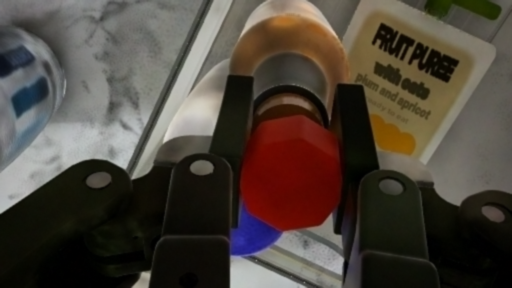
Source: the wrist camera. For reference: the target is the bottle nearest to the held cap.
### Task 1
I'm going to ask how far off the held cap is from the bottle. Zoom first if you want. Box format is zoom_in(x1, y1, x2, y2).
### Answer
zoom_in(200, 60, 400, 260)
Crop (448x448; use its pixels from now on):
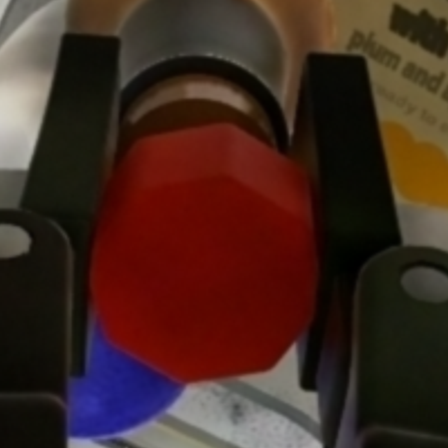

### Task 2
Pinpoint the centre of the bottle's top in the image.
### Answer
[195, 179]

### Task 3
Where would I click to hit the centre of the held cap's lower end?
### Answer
[205, 226]

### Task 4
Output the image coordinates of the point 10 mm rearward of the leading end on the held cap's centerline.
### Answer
[205, 270]

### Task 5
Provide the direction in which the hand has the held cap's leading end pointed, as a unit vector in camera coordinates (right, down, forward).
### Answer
[0.07, -0.41, 0.91]

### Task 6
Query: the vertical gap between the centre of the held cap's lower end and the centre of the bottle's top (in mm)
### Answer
13

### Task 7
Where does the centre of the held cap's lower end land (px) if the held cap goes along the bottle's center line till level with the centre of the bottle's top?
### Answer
[203, 184]

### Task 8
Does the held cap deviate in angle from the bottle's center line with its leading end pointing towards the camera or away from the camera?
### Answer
Towards

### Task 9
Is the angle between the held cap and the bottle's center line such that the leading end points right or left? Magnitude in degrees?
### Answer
2° right

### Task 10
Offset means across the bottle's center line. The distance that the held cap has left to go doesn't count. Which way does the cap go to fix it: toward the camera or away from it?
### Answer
Toward the camera, 1 mm.

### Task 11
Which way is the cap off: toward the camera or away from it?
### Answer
Away from the camera, 1 mm.
